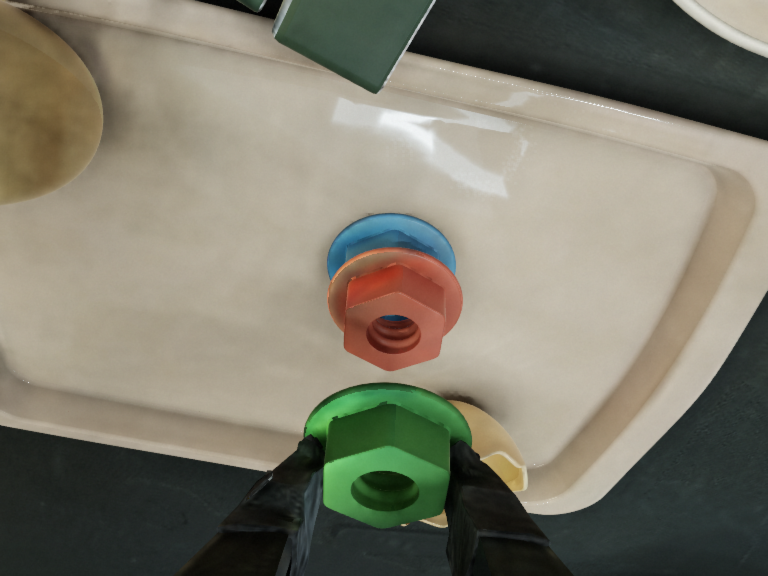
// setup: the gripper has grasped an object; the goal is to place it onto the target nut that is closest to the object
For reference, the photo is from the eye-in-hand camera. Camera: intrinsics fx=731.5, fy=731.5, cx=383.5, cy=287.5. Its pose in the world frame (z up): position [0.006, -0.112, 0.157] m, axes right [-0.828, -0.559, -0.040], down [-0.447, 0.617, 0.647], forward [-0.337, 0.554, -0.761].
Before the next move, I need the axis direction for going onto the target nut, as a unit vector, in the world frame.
[0.00, 0.00, -1.00]

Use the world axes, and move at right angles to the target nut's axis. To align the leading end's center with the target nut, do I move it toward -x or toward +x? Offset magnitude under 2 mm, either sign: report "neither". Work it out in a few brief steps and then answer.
Move to the right ≈ 0.3 mm, along [-0.84, -0.54, 0.00]
Move away from the viewer ≈ 2.1 mm, along [-0.54, 0.84, 0.00]
x: 0.3 × -0.84 + 2.1 × -0.54 = -1.4 mm
Answer: neither

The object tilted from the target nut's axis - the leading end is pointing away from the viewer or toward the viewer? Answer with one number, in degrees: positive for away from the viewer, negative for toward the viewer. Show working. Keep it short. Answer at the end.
If it were straight, the object would be seen about 52° from end-on
It's seen about 51° from end-on
Its rear end leans 52 - 51 = 1° toward the viewer, so its leading end points away from the viewer
Answer: 1

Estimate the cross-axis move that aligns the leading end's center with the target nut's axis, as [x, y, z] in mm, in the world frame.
[-1.4, 1.7, 0.0]

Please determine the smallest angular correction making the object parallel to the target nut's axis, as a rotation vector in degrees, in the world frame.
[0, -1, 0]

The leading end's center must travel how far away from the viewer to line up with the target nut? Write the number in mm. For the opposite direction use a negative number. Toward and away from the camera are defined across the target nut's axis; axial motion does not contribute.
2.1

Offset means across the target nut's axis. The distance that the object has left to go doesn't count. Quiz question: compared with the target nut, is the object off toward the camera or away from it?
Toward it

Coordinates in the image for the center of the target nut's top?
[393, 335]

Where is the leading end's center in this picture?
[387, 437]

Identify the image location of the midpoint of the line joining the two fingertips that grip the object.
[386, 450]

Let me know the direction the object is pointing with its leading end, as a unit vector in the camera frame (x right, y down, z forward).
[0.04, -0.64, 0.77]

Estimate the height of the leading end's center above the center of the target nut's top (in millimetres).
32.3 mm

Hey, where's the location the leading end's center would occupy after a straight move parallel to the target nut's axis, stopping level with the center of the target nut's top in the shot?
[392, 328]

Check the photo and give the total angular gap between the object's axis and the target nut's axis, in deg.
1°
